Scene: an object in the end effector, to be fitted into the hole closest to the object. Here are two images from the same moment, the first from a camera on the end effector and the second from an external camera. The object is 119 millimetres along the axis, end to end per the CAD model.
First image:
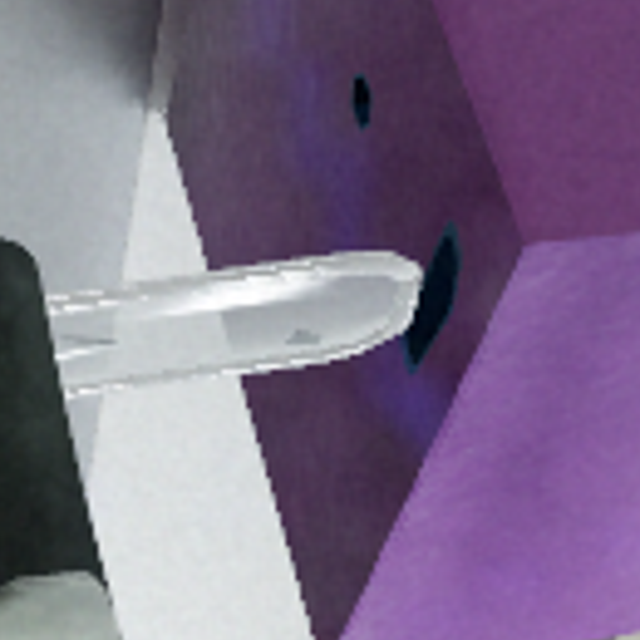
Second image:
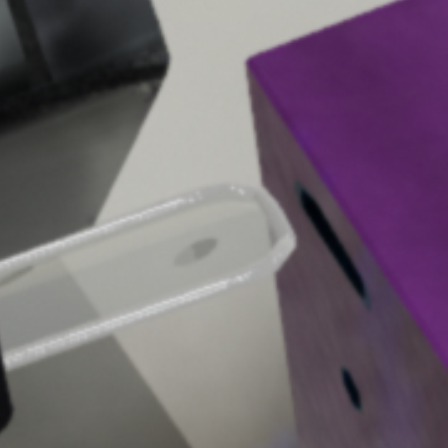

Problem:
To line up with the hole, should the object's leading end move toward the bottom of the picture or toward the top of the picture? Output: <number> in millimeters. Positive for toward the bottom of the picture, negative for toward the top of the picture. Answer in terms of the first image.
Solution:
0.3

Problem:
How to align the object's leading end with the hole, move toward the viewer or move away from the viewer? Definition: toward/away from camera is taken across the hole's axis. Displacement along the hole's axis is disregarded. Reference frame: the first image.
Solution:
away

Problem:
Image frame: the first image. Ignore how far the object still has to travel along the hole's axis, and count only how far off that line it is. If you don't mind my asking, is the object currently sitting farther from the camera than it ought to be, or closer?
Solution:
closer

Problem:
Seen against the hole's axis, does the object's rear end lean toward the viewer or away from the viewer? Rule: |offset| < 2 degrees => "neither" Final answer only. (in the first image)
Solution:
neither
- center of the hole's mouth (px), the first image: (432, 306)
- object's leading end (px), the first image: (411, 303)
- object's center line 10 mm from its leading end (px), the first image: (263, 320)
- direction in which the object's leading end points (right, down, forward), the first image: [0.97, -0.12, 0.22]
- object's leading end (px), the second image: (281, 211)
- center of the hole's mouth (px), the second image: (331, 239)
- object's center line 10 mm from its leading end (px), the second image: (164, 254)
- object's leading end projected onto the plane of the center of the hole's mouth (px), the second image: (313, 199)
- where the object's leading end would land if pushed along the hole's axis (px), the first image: (452, 299)
